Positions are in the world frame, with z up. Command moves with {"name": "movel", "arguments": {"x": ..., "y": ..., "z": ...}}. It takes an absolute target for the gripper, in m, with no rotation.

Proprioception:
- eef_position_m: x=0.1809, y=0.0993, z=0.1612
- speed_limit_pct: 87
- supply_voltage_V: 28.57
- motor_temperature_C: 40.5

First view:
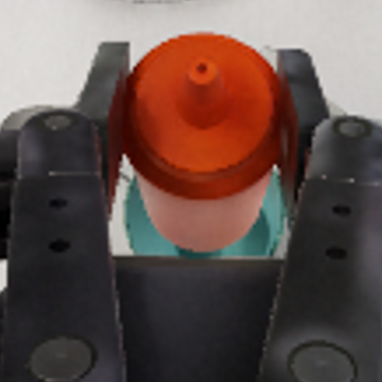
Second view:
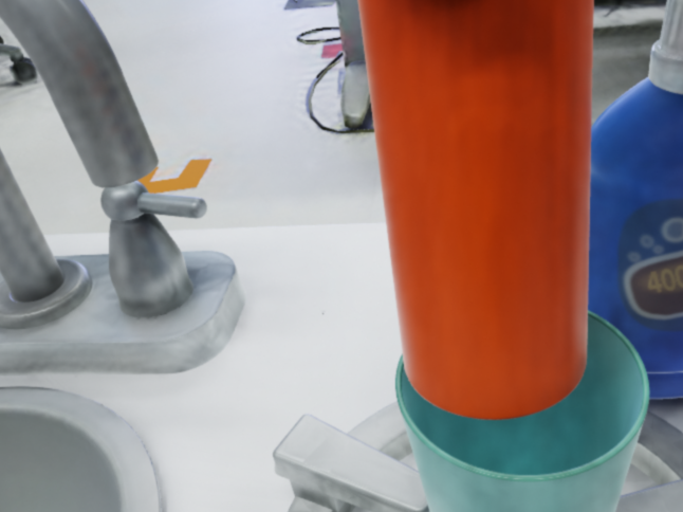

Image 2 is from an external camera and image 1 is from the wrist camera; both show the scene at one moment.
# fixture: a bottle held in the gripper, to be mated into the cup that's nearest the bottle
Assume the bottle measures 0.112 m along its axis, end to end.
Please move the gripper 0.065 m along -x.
{"name": "movel", "arguments": {"x": 0.1159, "y": 0.0993, "z": 0.1612}}

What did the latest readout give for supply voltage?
28.57 V
